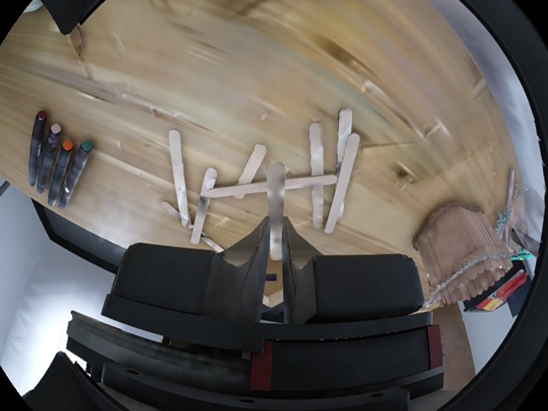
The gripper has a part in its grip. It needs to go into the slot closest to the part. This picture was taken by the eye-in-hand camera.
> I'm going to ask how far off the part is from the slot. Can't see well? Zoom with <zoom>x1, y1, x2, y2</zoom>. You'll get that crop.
<zoom>230, 220, 330, 320</zoom>
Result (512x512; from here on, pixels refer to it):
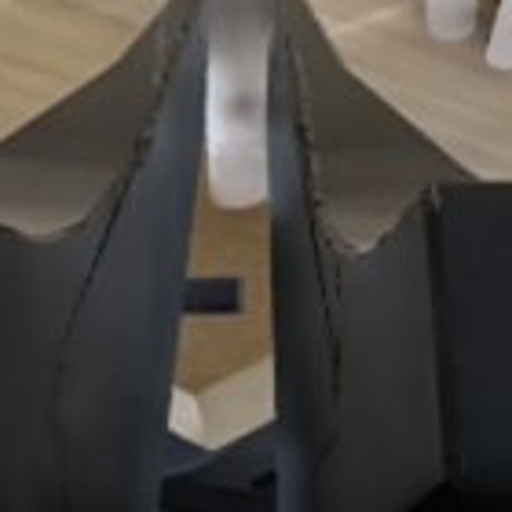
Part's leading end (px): [238, 204]
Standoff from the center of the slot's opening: 17.5 mm
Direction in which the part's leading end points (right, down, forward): [0.01, 0.63, 0.78]
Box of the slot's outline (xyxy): [157, 278, 238, 312]
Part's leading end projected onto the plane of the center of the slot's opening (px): [245, 251]
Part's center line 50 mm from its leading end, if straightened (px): [210, 23]

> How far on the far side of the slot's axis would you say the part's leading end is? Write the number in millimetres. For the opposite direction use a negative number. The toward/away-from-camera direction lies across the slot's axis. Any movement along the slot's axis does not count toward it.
7.7
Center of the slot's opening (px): [198, 295]

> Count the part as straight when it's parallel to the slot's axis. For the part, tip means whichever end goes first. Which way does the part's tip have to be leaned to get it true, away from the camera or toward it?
Toward
